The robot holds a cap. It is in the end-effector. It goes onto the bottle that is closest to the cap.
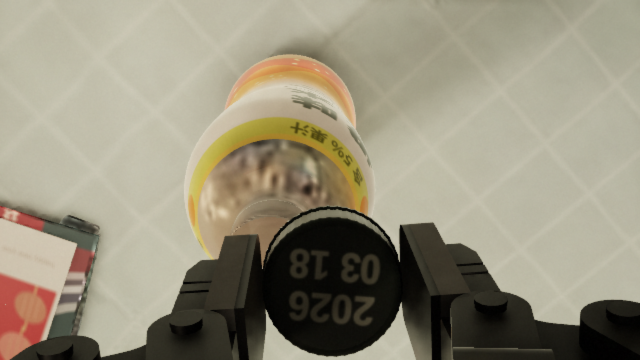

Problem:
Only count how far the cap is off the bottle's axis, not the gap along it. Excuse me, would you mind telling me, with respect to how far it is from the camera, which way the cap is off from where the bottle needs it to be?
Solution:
Too near the camera

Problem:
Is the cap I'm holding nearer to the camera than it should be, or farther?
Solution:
It's nearer than it should be.

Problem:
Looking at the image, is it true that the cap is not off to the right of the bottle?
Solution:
No

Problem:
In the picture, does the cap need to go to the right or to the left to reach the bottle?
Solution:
It needs to go to the left.

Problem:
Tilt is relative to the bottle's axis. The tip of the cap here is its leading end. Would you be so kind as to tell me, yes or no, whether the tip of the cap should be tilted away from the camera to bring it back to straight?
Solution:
No

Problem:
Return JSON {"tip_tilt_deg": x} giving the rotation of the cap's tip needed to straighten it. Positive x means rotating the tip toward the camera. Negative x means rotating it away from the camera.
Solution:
{"tip_tilt_deg": 13}
